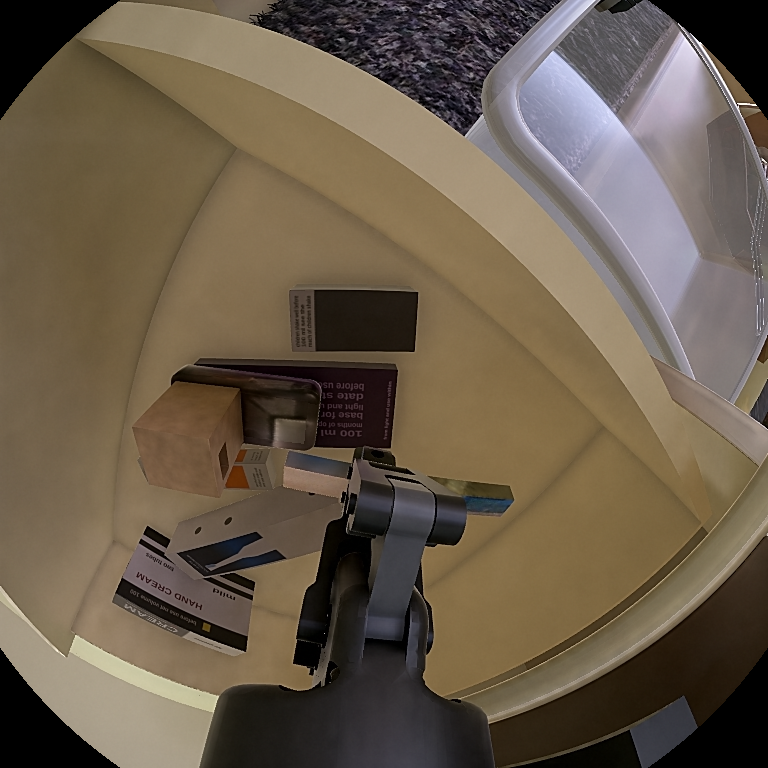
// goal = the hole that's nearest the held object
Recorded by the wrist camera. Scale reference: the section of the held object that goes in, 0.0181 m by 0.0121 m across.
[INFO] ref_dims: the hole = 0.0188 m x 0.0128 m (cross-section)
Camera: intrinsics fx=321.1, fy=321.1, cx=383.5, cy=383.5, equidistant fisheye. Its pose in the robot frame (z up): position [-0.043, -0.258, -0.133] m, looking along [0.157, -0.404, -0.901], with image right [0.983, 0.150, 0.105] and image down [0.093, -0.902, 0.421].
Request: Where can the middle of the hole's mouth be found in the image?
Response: (224, 461)
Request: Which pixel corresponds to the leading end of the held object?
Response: (285, 468)
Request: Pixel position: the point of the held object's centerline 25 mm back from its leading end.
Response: (330, 478)
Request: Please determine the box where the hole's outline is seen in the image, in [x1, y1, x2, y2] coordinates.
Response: [218, 440, 229, 481]
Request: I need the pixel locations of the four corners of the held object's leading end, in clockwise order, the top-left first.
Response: (288, 449), (287, 471), (282, 487), (283, 466)
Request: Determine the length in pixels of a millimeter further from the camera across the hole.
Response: 0.5
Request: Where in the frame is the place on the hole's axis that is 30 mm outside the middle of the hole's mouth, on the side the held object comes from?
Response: (275, 467)
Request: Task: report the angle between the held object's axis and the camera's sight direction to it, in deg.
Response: 84
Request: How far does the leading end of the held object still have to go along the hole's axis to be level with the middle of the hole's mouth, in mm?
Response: 36 mm
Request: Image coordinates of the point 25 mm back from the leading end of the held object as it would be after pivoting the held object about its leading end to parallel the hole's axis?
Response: (331, 472)
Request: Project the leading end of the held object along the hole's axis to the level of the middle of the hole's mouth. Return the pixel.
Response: (223, 461)
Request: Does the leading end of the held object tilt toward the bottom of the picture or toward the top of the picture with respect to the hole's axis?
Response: up
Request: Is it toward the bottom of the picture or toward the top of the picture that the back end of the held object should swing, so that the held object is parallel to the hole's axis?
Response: up
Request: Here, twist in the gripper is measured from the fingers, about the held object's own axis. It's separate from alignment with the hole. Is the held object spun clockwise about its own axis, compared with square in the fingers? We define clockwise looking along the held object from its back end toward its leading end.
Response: no
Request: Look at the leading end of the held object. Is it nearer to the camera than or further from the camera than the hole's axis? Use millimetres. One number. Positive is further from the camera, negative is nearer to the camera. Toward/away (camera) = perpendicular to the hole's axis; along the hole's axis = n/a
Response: 0
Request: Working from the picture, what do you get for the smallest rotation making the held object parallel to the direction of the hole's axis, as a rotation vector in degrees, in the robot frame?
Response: [0, 4, 6]
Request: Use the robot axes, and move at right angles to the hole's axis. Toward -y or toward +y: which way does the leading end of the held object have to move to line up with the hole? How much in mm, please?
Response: 0 mm
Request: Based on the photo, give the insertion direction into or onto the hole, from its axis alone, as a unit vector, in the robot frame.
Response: [-1.00, 0.00, 0.00]
